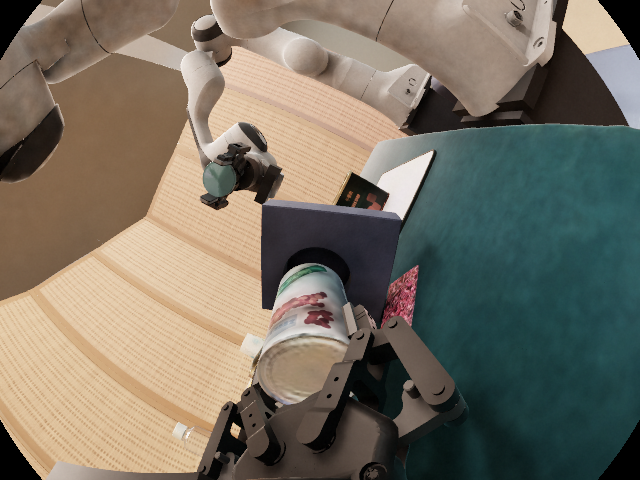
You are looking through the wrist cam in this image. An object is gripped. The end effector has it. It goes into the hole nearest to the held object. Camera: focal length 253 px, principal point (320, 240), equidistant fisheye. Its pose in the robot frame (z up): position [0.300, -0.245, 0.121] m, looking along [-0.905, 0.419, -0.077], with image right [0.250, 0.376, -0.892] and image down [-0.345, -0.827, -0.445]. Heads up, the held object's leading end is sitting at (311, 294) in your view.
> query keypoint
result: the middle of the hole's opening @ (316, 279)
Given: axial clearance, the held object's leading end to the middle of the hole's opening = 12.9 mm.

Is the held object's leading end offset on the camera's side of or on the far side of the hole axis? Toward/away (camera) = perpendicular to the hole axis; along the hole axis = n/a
Far side
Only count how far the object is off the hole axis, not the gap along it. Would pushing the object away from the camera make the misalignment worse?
Yes
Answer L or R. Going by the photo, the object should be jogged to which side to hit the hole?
R
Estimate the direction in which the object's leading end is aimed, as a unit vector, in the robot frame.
[-0.80, 0.60, 0.06]
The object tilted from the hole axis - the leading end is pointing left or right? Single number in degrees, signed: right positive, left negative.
-6
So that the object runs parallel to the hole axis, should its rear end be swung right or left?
Left
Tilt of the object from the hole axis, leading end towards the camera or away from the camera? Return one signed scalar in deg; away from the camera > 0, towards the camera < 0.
6
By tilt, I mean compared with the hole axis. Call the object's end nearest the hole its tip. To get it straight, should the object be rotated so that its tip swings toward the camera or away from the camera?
Toward the camera
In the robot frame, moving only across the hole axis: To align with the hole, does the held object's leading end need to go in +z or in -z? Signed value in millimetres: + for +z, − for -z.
0.9
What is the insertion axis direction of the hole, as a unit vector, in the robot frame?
[-0.72, 0.70, 0.00]
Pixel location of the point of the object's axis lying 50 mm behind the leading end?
(311, 321)
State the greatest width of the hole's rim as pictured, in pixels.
68 px
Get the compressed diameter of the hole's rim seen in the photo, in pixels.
60 px
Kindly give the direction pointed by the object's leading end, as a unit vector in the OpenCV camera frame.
[-0.03, -0.25, 0.97]
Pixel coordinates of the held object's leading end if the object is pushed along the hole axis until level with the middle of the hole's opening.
(312, 287)
